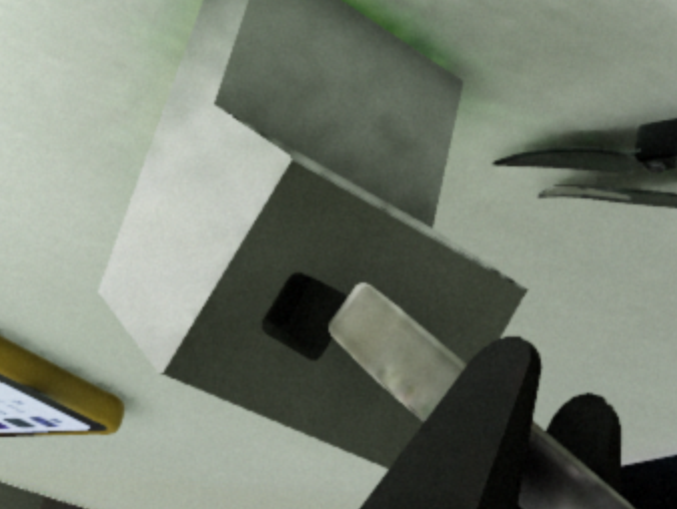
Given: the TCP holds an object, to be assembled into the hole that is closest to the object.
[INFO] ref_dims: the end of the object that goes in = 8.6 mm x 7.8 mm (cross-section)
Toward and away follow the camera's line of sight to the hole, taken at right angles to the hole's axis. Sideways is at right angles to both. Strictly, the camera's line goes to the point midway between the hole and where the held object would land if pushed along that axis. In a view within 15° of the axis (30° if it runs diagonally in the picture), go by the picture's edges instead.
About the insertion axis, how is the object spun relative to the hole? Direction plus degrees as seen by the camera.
CW 7°
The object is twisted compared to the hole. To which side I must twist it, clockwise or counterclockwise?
Counterclockwise
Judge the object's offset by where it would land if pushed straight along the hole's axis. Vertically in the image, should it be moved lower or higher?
Lower
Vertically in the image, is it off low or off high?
High
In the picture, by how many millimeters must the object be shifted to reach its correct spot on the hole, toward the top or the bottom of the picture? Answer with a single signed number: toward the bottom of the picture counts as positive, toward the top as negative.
+4 mm
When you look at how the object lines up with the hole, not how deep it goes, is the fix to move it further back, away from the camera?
Yes
